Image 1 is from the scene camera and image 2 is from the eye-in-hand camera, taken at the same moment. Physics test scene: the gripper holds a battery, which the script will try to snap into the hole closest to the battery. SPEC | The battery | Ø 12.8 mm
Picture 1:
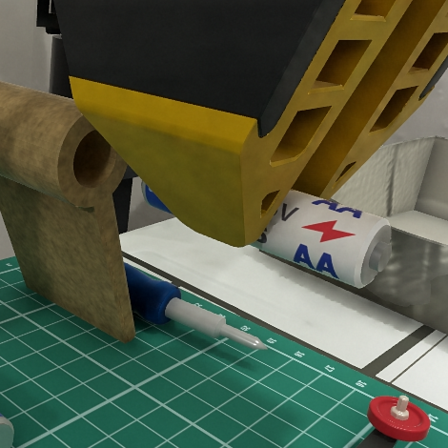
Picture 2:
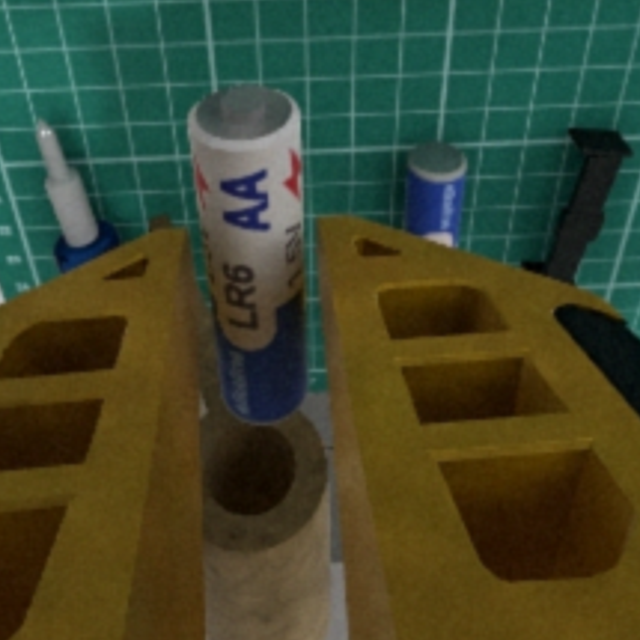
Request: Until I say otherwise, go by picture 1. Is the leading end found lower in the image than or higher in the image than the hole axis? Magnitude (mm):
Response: 0.5 mm higher
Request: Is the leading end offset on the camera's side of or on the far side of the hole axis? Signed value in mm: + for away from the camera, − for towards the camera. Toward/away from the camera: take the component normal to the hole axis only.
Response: -4.1
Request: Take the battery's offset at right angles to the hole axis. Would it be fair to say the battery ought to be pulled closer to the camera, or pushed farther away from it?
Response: pushed
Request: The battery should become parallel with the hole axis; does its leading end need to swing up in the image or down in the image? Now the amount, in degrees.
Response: 1° down
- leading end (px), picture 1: [158, 177]
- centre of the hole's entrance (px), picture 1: [95, 159]
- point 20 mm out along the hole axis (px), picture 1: [156, 179]
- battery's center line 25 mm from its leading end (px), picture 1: [254, 212]
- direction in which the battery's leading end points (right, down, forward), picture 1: [-0.71, -0.32, 0.63]
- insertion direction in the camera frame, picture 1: [-0.71, -0.30, 0.63]
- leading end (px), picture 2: [265, 388]
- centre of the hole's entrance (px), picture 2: [250, 466]
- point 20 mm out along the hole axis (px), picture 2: [241, 392]
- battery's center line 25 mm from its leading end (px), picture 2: [255, 265]
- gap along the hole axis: 23.3 mm
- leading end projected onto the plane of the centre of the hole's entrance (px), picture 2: [273, 476]
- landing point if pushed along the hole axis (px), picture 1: [85, 153]
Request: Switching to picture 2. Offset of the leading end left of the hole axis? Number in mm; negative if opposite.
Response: -3.5
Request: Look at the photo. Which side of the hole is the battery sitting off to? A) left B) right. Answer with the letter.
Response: B
